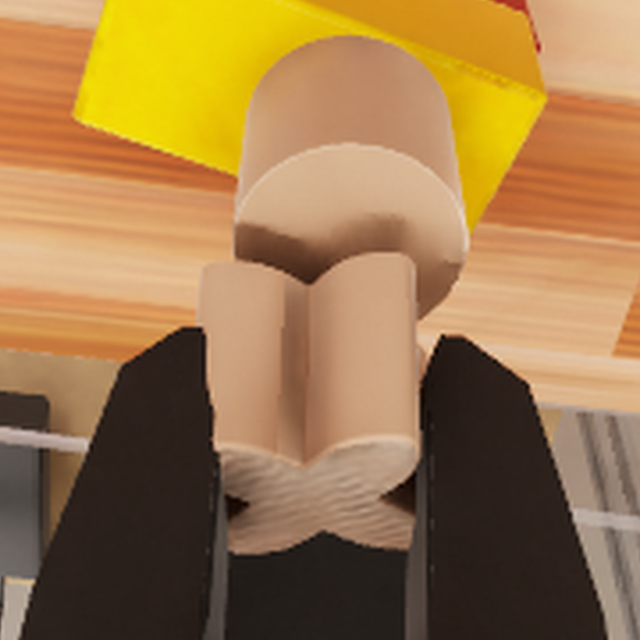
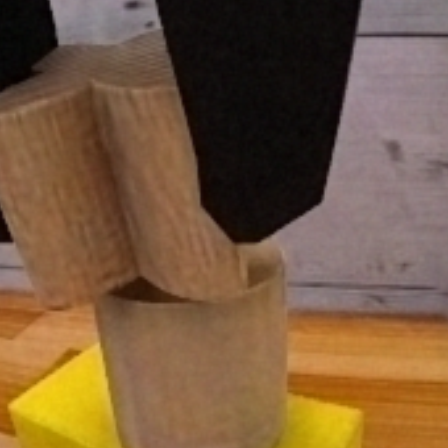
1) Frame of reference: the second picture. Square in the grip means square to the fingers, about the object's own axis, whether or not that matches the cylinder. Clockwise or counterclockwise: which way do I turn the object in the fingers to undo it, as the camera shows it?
clockwise
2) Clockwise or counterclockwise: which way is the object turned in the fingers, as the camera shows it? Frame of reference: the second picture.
counterclockwise
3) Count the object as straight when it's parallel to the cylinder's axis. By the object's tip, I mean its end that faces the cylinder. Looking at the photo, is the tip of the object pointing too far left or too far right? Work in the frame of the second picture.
It's pointing too far right.
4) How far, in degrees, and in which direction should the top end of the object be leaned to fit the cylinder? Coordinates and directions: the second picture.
5° to the right
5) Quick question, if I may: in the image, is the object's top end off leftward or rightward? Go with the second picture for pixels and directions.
It is off 5° leftward.
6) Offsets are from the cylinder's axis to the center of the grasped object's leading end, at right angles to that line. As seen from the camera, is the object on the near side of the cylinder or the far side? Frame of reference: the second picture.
near
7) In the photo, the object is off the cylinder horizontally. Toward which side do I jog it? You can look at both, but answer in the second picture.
The right side
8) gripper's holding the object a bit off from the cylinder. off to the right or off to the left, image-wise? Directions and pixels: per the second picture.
to the left
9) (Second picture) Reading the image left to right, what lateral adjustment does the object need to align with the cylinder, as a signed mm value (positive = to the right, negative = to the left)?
+5 mm
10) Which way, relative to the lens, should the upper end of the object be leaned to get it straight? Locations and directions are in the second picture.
Away from the lens
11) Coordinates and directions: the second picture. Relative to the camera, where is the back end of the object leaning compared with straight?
Toward the camera
